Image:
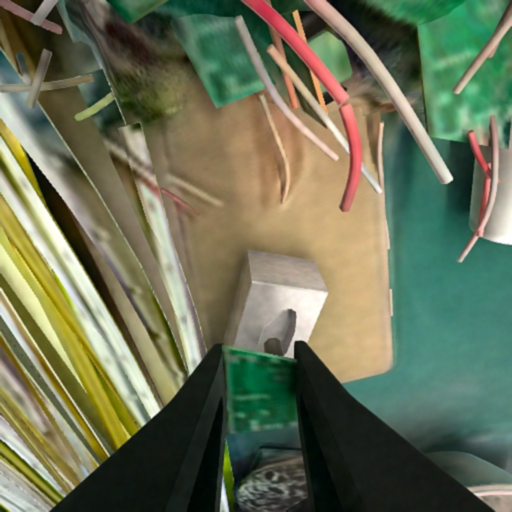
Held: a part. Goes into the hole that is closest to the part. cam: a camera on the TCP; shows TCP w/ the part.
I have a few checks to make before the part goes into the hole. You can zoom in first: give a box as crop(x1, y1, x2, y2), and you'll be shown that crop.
crop(160, 280, 320, 440)
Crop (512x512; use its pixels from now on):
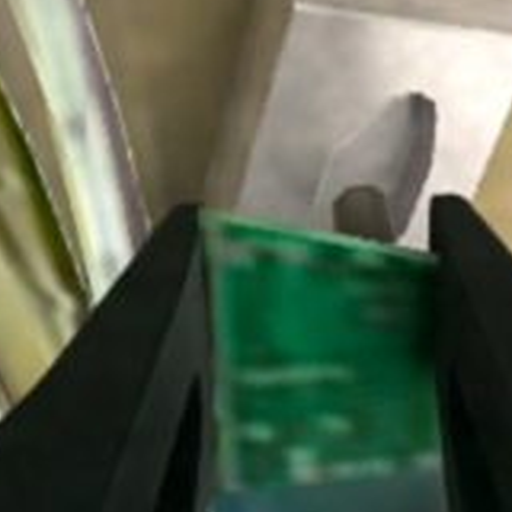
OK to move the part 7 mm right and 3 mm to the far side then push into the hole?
Yes. It's already straight, so go ahead.
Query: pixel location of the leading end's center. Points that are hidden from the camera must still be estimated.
(319, 282)
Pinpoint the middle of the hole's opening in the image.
(368, 195)
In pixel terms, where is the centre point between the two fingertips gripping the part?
(319, 248)
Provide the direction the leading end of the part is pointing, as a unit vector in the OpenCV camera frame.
[-0.08, -0.50, 0.86]
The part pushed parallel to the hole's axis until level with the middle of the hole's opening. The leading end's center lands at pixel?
(307, 186)
